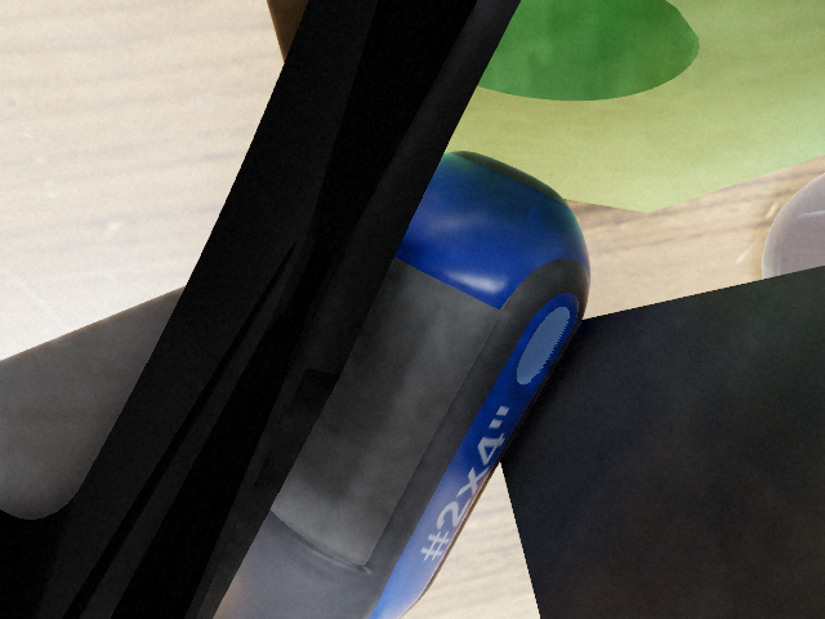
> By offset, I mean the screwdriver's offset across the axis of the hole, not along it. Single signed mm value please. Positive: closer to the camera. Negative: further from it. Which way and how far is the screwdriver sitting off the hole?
-1.9

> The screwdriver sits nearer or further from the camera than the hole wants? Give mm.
Further, 1.9 mm.

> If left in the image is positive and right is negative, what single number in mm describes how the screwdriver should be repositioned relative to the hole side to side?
-1.7 mm

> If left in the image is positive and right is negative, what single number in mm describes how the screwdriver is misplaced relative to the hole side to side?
+1.7 mm

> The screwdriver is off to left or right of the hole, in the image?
Left

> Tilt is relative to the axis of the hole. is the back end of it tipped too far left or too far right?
left

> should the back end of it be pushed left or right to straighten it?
right

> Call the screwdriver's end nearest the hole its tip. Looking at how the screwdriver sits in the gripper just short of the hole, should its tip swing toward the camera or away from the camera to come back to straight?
Its tip should swing 8° away from the camera.

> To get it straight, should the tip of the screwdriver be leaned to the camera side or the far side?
Lean it 8° to the far side.
